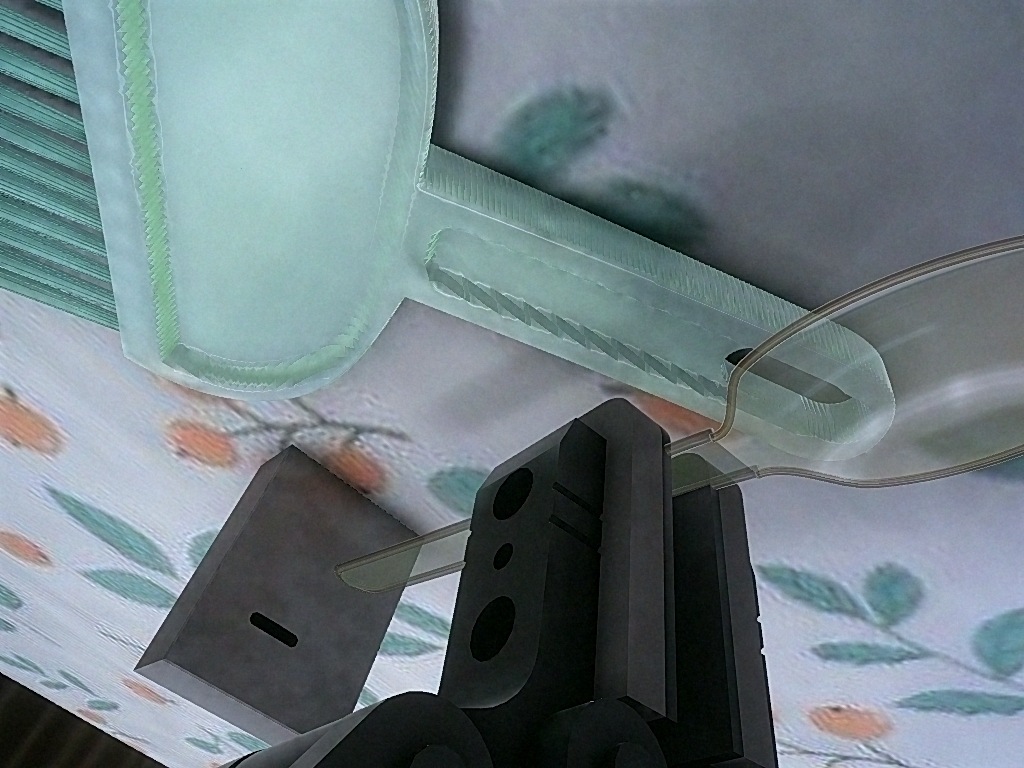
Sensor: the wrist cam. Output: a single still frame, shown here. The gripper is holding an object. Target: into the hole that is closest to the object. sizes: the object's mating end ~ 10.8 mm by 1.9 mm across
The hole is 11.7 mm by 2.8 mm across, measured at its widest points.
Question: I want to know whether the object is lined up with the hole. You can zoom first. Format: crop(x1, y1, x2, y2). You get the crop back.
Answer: crop(150, 458, 460, 768)
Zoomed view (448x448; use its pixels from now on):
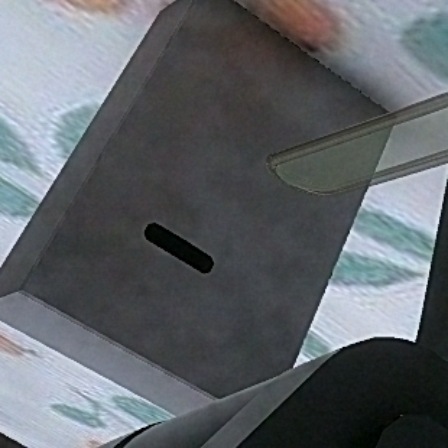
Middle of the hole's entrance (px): (179, 248)
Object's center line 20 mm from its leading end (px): (373, 150)
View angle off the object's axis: 31°
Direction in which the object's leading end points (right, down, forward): [-0.65, 0.35, 0.68]
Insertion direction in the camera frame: [-0.65, 0.37, 0.67]
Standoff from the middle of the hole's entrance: 30.3 mm
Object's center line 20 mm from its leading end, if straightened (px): (373, 147)
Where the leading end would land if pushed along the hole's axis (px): (182, 221)
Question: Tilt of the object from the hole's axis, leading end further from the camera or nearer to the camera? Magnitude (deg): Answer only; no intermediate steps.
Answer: 0°
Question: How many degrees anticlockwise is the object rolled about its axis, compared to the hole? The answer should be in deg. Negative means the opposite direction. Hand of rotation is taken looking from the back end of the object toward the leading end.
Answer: 6
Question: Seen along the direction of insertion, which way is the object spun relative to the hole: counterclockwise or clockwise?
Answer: It's spun counterclockwise.
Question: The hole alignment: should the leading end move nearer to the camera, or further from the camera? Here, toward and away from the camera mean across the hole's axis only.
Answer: Nearer
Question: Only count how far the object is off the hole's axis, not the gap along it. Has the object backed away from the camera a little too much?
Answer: Yes
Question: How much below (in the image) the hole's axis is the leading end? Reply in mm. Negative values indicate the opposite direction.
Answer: -3.4
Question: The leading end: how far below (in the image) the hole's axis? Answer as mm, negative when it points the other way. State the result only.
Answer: -3.4
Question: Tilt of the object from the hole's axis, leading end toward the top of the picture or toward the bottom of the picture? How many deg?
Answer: Up, 1°
